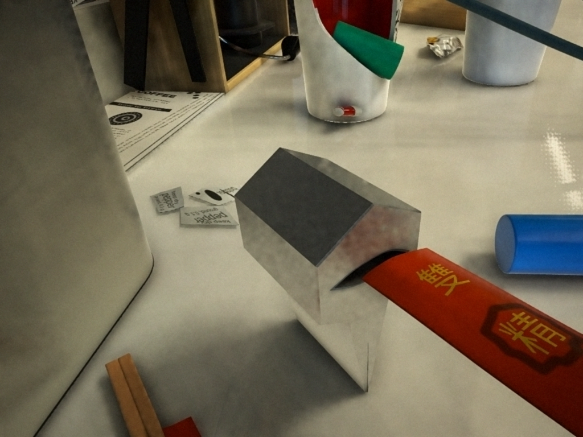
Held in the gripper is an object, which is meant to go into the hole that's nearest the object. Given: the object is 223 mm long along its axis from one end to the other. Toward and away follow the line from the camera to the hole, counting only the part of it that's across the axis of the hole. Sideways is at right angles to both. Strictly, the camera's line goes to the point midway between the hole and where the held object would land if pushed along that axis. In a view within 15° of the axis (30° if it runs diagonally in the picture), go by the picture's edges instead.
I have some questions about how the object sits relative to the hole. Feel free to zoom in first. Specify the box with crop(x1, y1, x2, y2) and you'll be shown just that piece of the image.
crop(210, 107, 540, 437)
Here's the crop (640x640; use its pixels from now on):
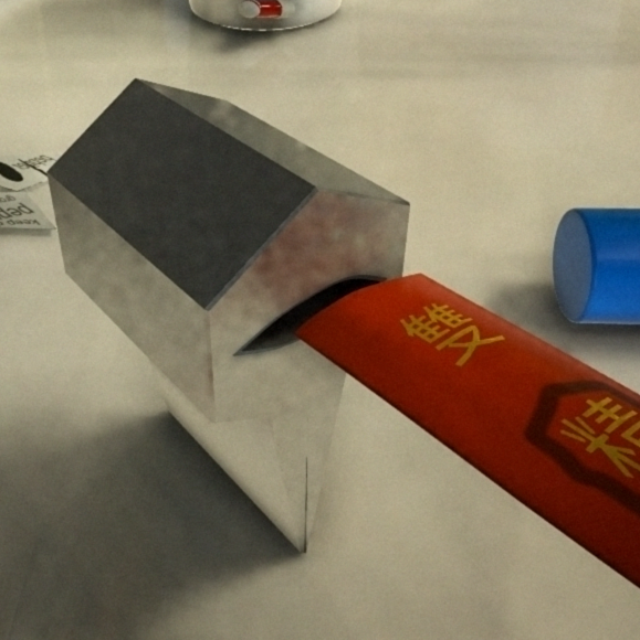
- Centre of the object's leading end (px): [357, 299]
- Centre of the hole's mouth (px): [314, 312]
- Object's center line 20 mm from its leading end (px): [459, 364]
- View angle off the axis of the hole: 57°
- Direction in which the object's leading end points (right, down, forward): [-0.54, -0.38, 0.75]
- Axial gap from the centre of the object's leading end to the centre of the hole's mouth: 2 mm
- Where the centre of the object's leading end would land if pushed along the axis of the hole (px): [346, 292]
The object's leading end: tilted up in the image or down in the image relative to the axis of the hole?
Down
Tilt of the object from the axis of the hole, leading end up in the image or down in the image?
Down
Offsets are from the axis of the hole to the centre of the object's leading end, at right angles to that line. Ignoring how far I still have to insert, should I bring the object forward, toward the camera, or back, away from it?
I should bring it forward.
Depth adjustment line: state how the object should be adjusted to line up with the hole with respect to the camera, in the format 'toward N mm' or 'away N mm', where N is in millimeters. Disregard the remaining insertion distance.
toward 4 mm
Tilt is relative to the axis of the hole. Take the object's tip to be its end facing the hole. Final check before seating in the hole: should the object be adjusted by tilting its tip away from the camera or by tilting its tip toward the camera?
It should be adjusted by tilting its tip 3° toward the camera.
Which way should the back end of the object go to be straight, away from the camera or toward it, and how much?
Away from the camera, 3 degrees.
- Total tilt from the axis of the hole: 4°
